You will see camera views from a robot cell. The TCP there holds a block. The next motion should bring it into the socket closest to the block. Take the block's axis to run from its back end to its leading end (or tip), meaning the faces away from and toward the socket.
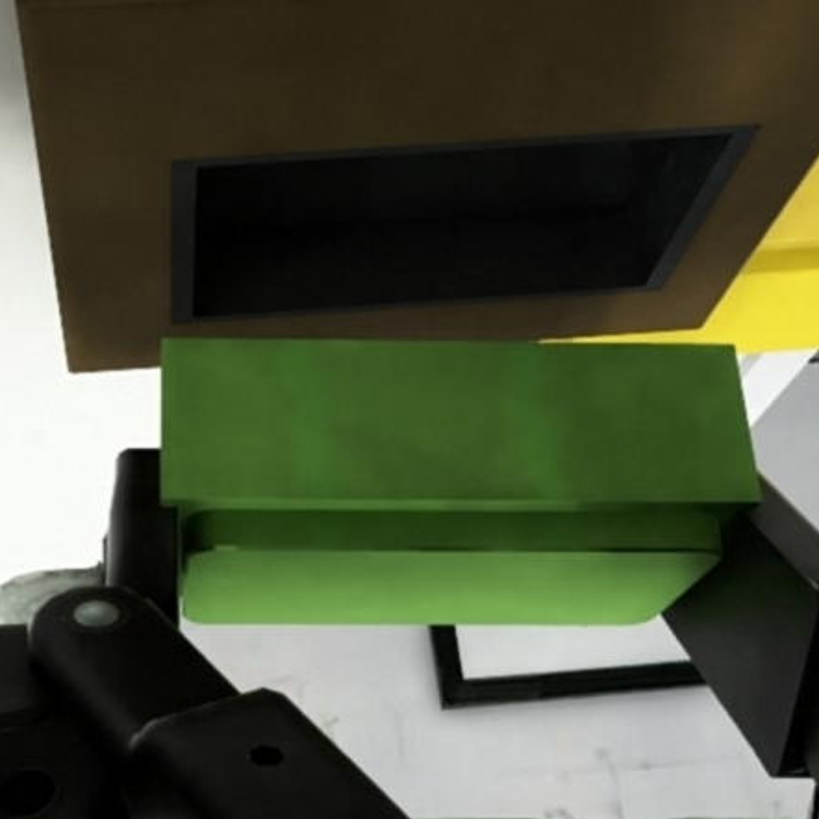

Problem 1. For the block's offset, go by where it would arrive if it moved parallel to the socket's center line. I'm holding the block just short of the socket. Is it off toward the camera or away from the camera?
It's off toward the camera.
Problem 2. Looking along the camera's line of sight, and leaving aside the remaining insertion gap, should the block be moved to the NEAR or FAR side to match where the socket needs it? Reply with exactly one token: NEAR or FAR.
FAR
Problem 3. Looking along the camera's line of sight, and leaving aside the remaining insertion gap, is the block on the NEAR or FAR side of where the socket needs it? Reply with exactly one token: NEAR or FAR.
NEAR
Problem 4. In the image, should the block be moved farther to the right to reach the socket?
Yes
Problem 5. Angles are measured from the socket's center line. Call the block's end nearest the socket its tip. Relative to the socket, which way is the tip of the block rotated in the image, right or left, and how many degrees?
Right, 5 degrees
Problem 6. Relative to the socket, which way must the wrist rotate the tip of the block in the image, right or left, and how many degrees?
Left, 5 degrees
